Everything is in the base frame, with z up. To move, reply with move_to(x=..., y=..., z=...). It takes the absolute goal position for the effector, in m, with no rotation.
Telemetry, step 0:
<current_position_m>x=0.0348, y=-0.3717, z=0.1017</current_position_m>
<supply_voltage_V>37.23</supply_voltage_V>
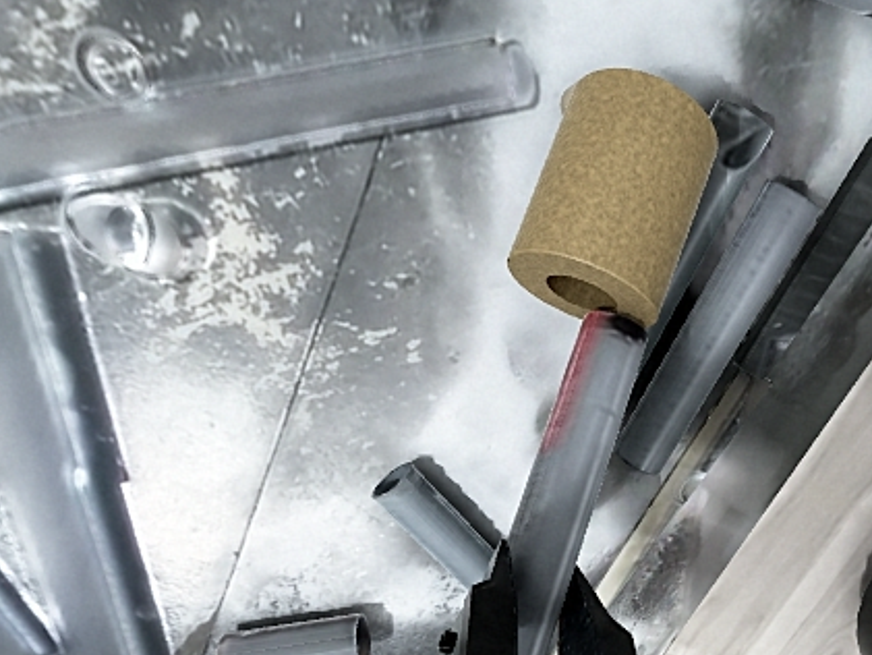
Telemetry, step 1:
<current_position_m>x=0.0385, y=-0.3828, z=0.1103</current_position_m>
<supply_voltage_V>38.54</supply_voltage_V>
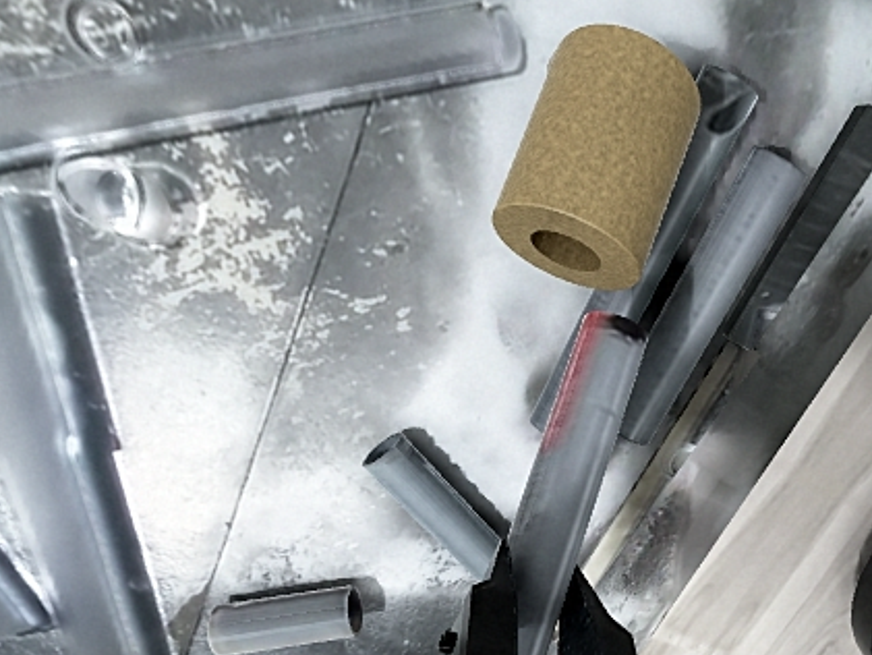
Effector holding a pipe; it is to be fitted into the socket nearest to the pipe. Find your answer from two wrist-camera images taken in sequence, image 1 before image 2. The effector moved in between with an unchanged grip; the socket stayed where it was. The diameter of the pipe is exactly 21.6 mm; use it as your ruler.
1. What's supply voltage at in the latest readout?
38.54 V
